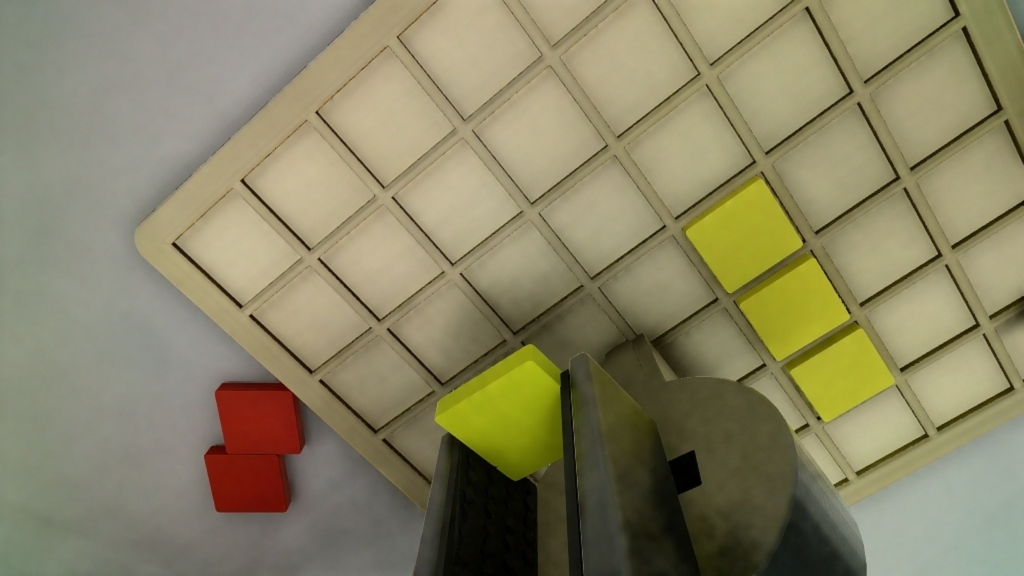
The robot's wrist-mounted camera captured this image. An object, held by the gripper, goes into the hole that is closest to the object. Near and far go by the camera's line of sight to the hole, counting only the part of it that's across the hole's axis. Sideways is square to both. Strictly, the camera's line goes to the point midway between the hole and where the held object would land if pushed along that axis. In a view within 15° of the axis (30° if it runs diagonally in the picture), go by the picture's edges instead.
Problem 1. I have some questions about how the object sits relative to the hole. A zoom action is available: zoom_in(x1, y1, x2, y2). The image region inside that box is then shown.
zoom_in(370, 246, 700, 576)
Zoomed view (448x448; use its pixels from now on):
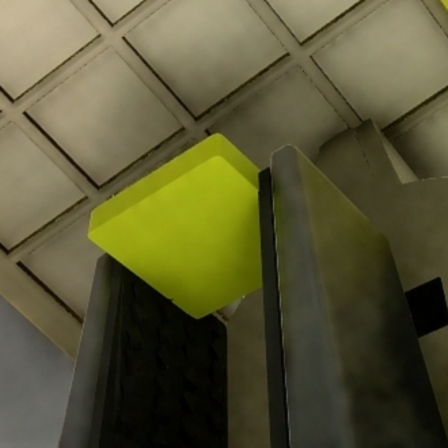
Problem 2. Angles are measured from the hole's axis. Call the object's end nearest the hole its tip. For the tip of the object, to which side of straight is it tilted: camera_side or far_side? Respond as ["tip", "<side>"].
["tip", "far_side"]
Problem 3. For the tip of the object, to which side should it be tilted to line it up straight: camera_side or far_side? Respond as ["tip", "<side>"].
["tip", "camera_side"]
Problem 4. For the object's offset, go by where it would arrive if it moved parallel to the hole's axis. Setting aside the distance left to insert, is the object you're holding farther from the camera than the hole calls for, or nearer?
Nearer
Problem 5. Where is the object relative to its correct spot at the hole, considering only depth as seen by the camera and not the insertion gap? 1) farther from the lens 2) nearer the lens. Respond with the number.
2
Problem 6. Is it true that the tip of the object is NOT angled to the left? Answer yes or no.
yes
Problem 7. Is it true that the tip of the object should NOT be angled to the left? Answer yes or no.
no
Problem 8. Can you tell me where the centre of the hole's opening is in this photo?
(362, 335)
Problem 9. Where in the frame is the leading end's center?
(258, 276)
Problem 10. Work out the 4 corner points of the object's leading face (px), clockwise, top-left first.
(196, 295), (323, 228), (327, 254), (196, 321)
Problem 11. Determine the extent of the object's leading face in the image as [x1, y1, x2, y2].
[196, 228, 327, 321]
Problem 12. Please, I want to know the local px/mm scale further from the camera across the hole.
4.1
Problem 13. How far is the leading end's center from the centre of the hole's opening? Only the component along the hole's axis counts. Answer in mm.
22.4 mm
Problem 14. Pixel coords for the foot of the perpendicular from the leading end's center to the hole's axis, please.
(283, 247)
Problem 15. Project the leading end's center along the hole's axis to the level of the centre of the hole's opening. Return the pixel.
(340, 364)
